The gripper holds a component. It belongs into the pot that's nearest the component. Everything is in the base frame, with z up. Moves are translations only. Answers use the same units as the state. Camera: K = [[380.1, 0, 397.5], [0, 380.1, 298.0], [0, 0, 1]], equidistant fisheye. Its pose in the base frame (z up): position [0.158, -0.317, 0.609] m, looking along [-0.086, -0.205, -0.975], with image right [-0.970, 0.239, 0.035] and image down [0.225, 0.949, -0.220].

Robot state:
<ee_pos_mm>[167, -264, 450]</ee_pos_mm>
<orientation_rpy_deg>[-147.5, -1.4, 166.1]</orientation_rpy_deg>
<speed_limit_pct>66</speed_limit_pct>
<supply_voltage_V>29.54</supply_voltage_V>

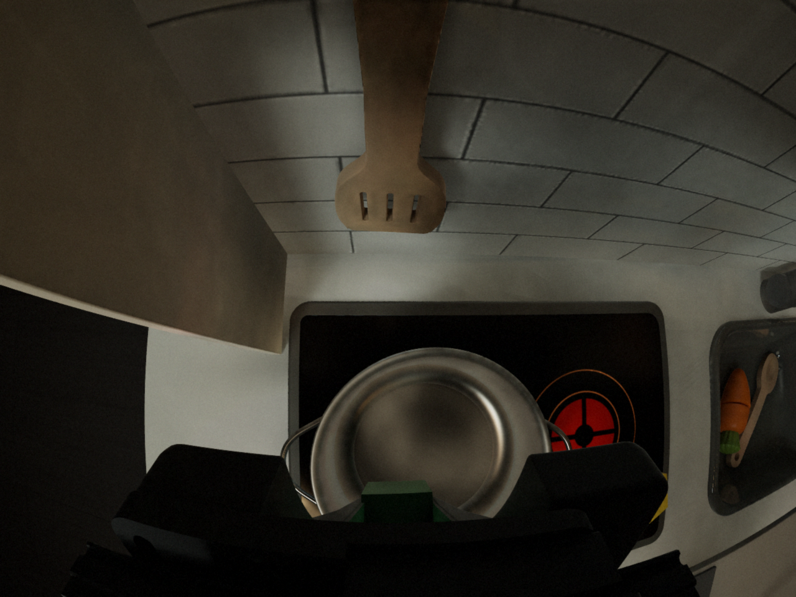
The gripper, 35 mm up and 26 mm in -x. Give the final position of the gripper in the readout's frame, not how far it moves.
[141, -264, 485]
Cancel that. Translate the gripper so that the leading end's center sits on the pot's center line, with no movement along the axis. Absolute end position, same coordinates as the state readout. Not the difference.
[144, -281, 450]
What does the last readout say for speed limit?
66%
